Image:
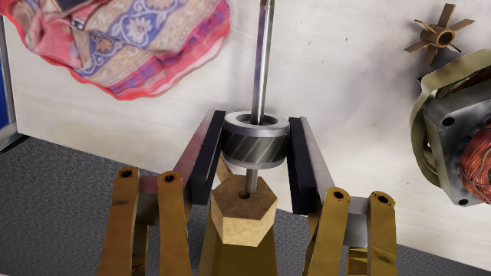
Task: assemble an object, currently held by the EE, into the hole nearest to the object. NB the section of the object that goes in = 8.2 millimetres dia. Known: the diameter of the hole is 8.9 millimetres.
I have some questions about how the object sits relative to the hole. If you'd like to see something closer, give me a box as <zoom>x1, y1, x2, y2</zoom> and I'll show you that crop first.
<zoom>210, 110, 310, 210</zoom>
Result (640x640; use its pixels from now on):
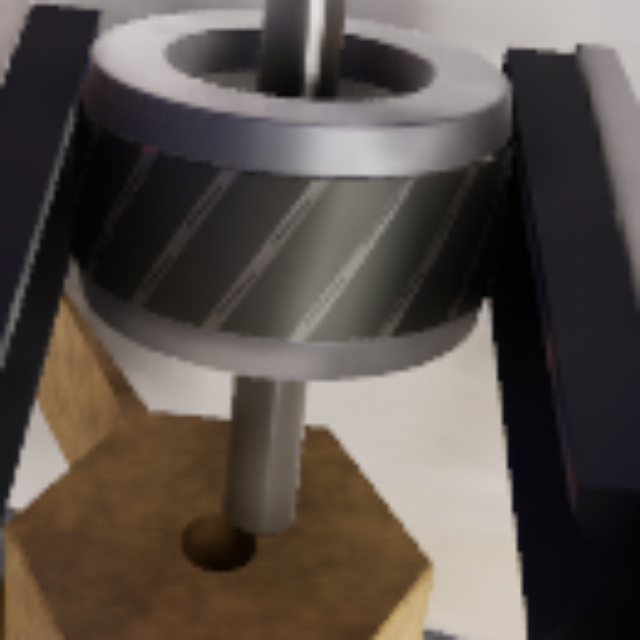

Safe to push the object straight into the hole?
No. Swing the object's back end 14.0° closer to the camera, pivoting on its leading end. Shift the object 4.2 mm left and 0.6 mm closer to the camera. Then slide it straight in.

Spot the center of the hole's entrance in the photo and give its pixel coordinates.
x=218, y=542

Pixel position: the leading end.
x=258, y=519

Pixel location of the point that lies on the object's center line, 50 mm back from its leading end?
x=296, y=100

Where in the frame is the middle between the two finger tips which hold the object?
x=294, y=97

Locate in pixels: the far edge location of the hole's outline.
x=221, y=514

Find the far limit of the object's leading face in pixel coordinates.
x=259, y=500

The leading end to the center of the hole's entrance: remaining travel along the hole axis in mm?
3.8 mm

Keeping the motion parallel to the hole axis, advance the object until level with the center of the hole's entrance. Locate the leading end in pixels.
x=255, y=542
